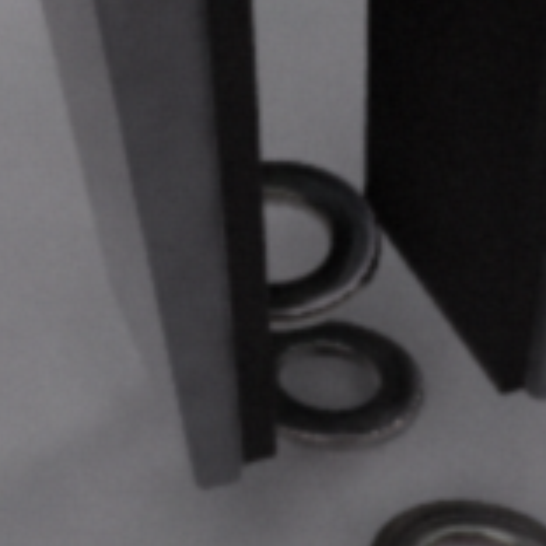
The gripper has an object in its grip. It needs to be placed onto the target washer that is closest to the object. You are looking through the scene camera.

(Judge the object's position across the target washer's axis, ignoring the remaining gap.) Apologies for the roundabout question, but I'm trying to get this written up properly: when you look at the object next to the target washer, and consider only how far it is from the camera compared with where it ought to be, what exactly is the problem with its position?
It's too close to the camera
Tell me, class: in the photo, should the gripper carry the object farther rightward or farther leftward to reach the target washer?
It should carry it farther rightward.
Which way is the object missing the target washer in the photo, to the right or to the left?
It's missing it to the left.
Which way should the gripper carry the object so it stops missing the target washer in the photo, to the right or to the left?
It should carry it to the right.
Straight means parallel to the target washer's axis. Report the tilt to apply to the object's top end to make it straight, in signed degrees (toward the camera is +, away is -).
-18°
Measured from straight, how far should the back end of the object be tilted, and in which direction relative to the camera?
18°, away from the camera
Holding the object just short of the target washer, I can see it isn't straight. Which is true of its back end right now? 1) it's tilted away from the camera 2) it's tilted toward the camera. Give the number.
2
